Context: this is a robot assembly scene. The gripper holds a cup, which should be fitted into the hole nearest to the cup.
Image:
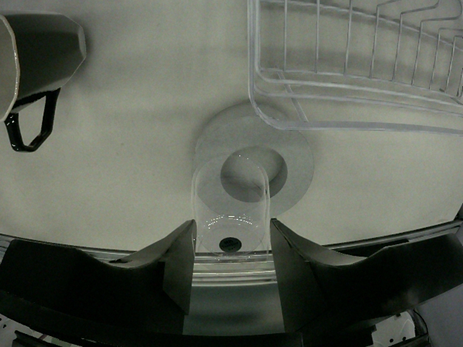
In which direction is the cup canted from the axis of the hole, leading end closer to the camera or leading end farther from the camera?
Farther
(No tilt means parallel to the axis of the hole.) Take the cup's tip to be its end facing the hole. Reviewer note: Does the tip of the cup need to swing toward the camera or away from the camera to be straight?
The tip needs to swing 4° toward the camera.
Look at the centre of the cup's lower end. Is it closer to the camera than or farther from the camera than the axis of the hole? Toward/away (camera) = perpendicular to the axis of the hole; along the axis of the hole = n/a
Closer
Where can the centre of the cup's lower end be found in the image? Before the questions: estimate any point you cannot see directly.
[230, 186]
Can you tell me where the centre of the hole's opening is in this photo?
[254, 176]
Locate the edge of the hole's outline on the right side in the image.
[287, 172]
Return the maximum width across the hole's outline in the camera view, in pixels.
68 px
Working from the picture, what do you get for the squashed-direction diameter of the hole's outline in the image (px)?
56 px
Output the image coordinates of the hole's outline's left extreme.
[220, 180]
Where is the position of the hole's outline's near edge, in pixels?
[251, 145]
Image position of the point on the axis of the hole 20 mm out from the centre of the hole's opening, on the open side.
[256, 188]
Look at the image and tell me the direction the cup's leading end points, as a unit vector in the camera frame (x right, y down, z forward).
[-0.01, -0.48, 0.88]
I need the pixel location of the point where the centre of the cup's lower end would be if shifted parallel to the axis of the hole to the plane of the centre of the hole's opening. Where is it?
[229, 169]
